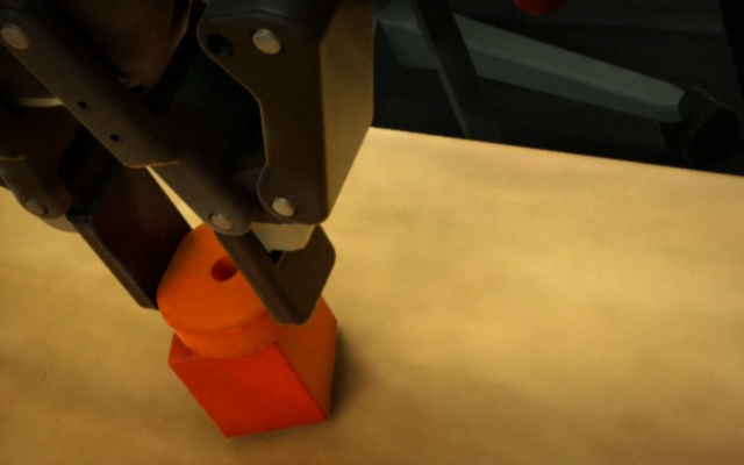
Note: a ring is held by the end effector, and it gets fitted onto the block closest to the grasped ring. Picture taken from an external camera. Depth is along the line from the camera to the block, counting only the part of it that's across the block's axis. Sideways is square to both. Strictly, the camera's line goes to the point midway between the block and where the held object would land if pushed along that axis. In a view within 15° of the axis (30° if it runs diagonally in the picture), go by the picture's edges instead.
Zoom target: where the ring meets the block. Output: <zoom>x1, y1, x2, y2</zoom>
<zoom>60, 150, 370, 460</zoom>
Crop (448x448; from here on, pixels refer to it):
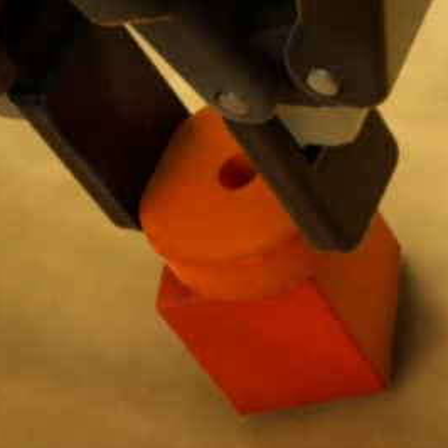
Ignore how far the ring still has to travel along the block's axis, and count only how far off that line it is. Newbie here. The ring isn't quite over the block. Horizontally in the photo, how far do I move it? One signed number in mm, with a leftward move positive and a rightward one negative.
+4.1 mm
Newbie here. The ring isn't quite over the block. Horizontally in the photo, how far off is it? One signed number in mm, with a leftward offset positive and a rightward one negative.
-4.1 mm
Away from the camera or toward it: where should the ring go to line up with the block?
Away from it
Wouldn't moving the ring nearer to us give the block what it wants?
No
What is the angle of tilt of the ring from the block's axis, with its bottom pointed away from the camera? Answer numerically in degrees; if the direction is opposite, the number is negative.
+4
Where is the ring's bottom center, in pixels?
[267, 206]
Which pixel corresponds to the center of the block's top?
[243, 215]
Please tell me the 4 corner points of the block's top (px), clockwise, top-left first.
[181, 159], [331, 126], [311, 277], [151, 308]
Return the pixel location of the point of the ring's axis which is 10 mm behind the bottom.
[241, 171]
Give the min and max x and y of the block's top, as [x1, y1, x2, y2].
[151, 126, 331, 308]
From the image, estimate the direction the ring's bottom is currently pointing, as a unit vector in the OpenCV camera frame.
[0.36, 0.60, 0.72]
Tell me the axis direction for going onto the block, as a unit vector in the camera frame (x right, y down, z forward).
[0.35, 0.66, 0.67]
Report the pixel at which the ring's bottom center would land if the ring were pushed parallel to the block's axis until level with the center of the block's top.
[272, 213]
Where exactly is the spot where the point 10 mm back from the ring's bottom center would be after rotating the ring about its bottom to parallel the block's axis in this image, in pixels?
[241, 167]
